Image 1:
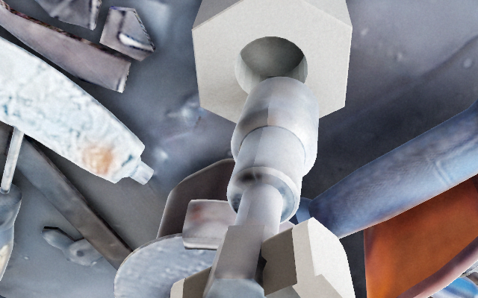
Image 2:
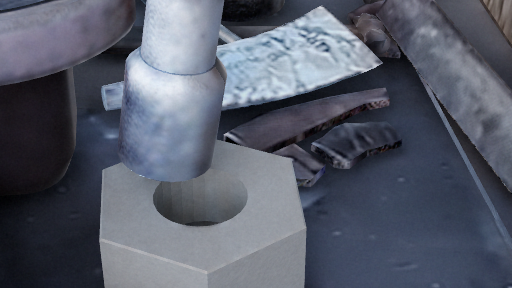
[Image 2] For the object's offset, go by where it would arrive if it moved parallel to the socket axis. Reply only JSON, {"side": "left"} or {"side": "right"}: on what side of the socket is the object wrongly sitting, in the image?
{"side": "left"}
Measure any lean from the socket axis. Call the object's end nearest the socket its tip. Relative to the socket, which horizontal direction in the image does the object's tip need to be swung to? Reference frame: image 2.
Right
